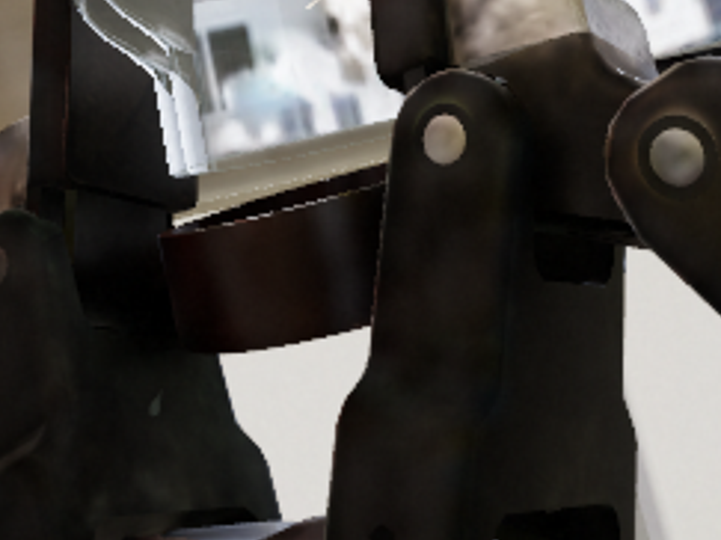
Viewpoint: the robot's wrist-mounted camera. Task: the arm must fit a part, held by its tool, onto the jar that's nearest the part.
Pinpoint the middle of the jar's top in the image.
[337, 140]
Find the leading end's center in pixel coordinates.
[344, 182]
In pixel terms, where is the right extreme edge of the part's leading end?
[527, 131]
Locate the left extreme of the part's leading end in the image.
[159, 233]
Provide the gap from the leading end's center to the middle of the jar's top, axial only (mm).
4.7
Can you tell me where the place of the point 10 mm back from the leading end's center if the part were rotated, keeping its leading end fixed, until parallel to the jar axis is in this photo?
[363, 271]
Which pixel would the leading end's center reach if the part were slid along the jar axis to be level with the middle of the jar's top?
[335, 141]
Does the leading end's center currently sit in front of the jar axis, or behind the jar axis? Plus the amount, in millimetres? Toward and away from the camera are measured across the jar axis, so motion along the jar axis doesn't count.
Can't tell exactly from this view: probably between 18.0 mm in front and 9.0 mm behind. A closer look or another angle would help.
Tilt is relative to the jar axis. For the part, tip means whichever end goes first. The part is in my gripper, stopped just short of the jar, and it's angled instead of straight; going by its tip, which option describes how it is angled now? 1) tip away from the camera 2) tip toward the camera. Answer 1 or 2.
2
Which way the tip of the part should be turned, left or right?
It should be turned to the right.
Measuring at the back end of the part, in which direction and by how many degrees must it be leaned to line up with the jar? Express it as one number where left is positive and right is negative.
+3°
